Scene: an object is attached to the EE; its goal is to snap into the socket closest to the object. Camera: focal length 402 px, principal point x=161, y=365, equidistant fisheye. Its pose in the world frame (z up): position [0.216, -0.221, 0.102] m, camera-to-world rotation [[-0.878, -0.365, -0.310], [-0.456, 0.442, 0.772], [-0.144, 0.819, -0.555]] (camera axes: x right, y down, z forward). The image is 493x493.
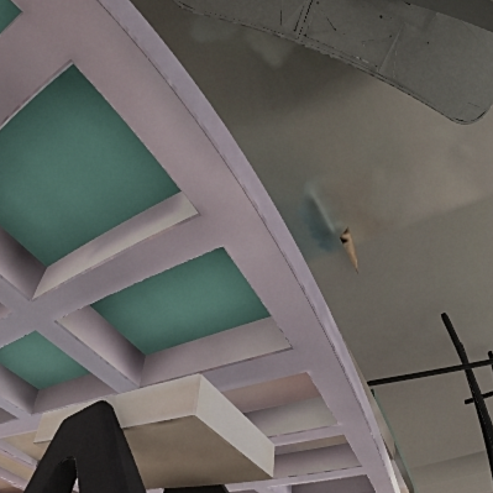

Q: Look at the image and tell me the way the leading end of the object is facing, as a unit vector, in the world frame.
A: [-0.01, -0.02, -1.00]

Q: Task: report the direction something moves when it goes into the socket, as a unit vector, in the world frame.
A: [0.00, 0.00, -1.00]

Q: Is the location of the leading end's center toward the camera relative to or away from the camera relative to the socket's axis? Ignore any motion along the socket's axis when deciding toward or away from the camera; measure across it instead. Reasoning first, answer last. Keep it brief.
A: Leading end at x=155, y=429, socket at x=171, y=333
Gap along the axis ≈ 26.3 mm
Pushed straight in, it lands at x=168, y=350
Its miss has a component of 17.2 px away from the camera
Scale that way ≈ 2.08 px/mm
Offset = 17.2 / 2.08 = 8.3 mm
Final answer: away

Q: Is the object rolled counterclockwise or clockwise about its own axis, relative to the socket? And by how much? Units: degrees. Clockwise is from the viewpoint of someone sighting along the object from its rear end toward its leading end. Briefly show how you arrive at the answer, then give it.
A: Across its leading end, its midline runs from x=88, y=439 to x=243, y=413
Matched to the socket, that would run from x=87, y=439 to x=244, y=414
So it's rolled about 1° counterclockwise
Final answer: counterclockwise, 1°

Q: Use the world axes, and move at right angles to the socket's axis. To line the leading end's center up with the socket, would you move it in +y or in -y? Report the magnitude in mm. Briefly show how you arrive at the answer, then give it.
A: Move right ≈ 0.0 mm, along [-0.92, -0.38, 0.00]
Move away from the camera ≈ -8.2 mm, along [-0.38, 0.92, 0.00]
y: 0.0 × -0.38 + -8.2 × 0.92 = -7.5 mm
Final answer: -y, 7.5 mm

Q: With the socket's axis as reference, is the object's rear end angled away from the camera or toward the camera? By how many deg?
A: away, 1°

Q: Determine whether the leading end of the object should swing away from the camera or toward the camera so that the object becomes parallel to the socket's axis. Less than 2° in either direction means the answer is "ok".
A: ok

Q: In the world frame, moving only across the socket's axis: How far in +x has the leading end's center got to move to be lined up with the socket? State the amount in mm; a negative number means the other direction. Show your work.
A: Move right ≈ 0.0 mm, along [-0.92, -0.38, 0.00]
Move away from the camera ≈ -8.2 mm, along [-0.38, 0.92, 0.00]
x: 0.0 × -0.92 + -8.2 × -0.38 = 3.1 mm
Final answer: 3.1

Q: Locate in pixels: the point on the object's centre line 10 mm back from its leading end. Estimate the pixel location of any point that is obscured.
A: x=148, y=464

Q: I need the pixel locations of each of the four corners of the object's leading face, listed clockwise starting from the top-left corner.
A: x=42, y=411, x=200, y=371, x=275, y=444, x=128, y=462

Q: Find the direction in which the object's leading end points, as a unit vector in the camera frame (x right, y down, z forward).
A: [0.16, -0.82, 0.55]

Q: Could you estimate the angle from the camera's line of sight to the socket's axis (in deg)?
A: 51°

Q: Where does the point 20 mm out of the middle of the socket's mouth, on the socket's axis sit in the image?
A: x=161, y=393

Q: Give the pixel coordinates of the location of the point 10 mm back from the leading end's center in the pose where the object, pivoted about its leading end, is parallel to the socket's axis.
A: x=149, y=464
